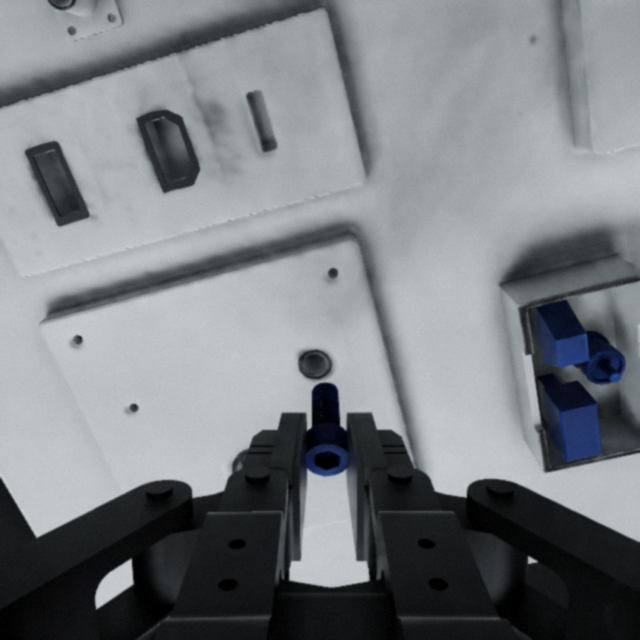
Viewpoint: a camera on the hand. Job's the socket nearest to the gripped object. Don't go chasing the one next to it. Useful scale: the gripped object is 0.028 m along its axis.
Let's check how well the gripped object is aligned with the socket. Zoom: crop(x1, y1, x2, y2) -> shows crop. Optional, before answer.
crop(260, 280, 450, 470)
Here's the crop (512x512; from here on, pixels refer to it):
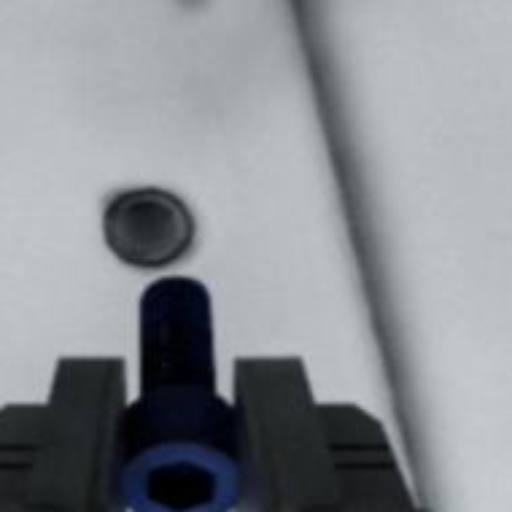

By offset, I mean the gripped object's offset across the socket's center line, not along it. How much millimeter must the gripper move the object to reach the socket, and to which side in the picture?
3 mm to the left

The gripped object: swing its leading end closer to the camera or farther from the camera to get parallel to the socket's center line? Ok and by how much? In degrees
12° farther

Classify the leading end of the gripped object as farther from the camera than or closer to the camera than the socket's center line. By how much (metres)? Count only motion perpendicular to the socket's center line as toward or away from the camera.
0.002 m closer

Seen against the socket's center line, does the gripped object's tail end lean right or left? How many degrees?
1° right
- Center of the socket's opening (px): (147, 228)
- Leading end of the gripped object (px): (175, 300)
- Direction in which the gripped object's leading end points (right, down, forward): [-0.02, -0.56, 0.83]
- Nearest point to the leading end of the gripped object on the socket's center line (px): (145, 314)
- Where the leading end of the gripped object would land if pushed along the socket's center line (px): (174, 214)
